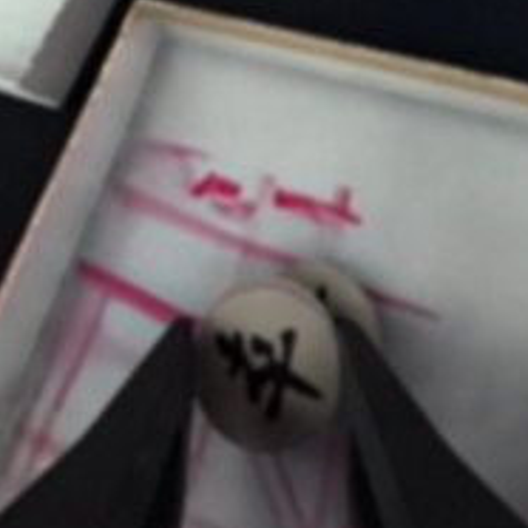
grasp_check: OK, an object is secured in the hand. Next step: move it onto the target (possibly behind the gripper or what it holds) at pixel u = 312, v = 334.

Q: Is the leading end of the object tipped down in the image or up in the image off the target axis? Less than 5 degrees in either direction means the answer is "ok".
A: up
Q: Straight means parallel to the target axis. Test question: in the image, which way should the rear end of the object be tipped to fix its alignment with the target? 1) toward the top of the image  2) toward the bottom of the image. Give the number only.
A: 1
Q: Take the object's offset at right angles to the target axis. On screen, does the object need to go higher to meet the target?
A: Yes
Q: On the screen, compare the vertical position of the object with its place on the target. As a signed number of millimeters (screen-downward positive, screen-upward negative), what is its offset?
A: +2 mm
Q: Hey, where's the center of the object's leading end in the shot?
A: (267, 347)
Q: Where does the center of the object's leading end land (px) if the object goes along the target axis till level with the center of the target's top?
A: (268, 347)
